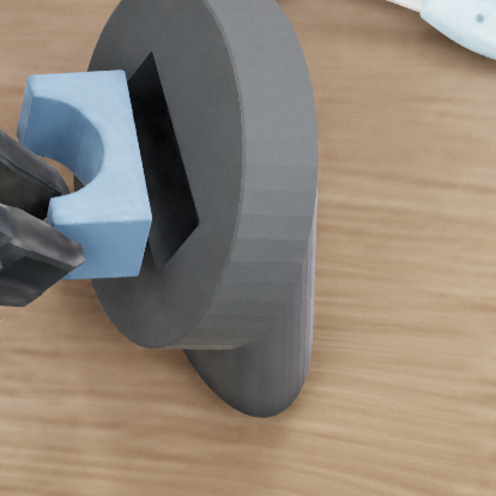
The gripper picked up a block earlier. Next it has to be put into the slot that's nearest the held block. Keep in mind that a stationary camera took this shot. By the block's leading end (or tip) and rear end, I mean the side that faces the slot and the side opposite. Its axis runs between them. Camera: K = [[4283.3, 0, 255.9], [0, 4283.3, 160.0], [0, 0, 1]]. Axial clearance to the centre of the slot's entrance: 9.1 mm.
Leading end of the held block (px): (132, 172)
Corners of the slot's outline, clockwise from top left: (151, 47), (199, 222), (158, 277), (111, 103)
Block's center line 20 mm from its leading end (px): (68, 173)
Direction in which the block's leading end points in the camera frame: [0.97, -0.01, 0.22]
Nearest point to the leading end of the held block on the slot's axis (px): (128, 161)
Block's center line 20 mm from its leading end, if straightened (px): (74, 170)
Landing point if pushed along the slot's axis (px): (158, 173)
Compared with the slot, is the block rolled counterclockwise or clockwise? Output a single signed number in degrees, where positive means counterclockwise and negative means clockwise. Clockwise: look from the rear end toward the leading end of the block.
8
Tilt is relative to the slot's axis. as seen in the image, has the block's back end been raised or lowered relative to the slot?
it's been lowered.
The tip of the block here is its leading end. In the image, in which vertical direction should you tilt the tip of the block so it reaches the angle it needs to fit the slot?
Down
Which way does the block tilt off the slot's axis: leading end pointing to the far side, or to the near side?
Near side
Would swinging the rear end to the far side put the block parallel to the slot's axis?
No
